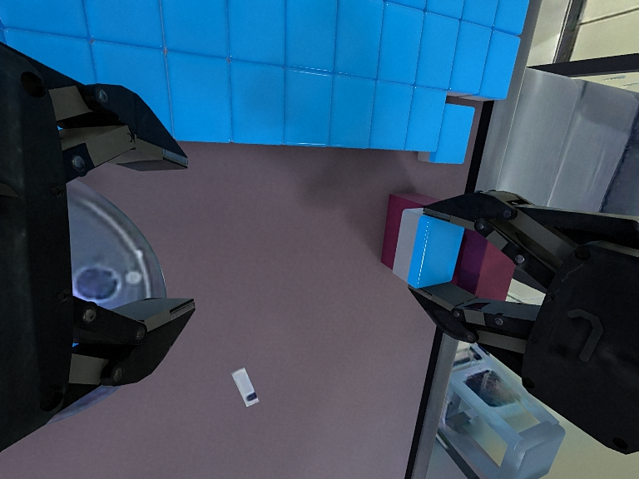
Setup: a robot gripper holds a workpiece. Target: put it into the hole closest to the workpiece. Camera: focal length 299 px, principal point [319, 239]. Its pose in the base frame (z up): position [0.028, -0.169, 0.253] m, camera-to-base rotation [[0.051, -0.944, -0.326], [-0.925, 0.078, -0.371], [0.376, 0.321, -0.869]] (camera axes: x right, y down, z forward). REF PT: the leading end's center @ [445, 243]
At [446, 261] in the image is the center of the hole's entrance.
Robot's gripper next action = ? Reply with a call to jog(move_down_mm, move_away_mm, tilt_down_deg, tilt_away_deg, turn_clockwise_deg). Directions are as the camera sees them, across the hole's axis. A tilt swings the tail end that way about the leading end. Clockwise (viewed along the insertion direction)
jog(13.7, 12.1, -1, 3, -2)
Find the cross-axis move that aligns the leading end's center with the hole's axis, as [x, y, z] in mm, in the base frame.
[-17.6, 0.0, -4.8]
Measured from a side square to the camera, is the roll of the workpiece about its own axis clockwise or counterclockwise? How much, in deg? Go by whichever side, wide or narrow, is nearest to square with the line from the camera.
27° clockwise
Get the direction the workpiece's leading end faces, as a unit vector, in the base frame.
[0.00, -1.00, -0.06]
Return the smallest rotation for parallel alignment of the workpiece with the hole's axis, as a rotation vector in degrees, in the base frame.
[-3, 0, 0]
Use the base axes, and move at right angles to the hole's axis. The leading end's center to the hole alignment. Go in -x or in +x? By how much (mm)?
18 mm -x
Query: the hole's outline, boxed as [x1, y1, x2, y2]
[428, 224, 467, 299]
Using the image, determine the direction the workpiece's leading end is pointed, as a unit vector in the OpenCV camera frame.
[0.90, -0.09, 0.42]
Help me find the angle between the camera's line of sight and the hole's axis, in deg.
46
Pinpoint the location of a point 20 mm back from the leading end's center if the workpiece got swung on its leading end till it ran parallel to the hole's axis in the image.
[424, 245]
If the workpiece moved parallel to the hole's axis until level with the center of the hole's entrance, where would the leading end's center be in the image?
[454, 242]
